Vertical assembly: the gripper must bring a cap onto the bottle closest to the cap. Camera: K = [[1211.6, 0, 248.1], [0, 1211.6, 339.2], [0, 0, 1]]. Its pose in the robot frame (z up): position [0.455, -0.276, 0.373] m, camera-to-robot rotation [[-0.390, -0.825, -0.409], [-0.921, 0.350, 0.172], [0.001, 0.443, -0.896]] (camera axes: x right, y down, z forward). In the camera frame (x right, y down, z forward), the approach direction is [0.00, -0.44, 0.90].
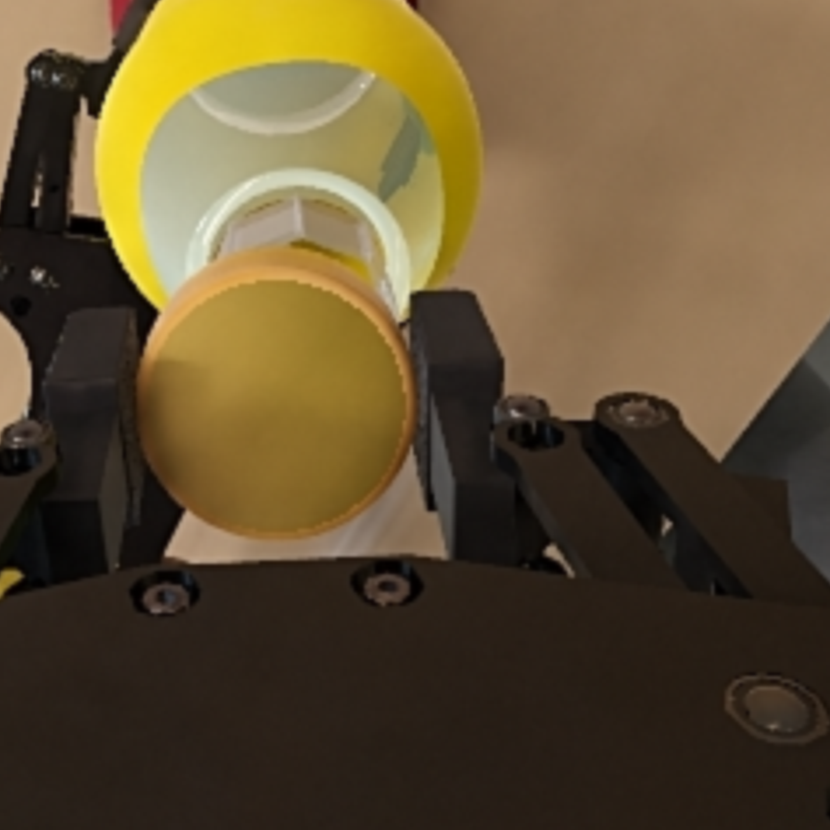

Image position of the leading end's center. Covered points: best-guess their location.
[276, 377]

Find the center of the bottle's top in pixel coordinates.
[301, 320]

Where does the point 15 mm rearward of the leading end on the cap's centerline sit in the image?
[275, 405]

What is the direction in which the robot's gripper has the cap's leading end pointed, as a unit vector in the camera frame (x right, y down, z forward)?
[0.03, -0.17, 0.98]

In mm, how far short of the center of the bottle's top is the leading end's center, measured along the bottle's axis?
17 mm

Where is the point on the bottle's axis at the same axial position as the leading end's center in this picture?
[307, 380]

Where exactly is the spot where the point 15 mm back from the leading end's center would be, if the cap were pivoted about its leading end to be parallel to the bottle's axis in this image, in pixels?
[279, 442]

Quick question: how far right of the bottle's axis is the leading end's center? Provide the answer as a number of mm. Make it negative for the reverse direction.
-4

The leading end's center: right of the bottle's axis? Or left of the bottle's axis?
left

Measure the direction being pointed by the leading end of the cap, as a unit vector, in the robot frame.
[-0.27, 0.08, -0.96]

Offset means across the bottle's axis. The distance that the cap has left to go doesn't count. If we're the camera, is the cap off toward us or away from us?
toward us

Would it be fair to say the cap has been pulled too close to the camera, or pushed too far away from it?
pulled

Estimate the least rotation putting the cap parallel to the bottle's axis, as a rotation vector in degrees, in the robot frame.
[-5, -16, 0]

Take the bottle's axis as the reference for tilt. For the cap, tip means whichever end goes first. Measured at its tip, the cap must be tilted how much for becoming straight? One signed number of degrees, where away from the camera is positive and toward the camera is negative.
-16°

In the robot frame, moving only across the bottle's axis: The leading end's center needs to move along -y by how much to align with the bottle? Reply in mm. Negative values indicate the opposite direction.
3

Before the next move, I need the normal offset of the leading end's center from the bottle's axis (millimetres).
4 mm
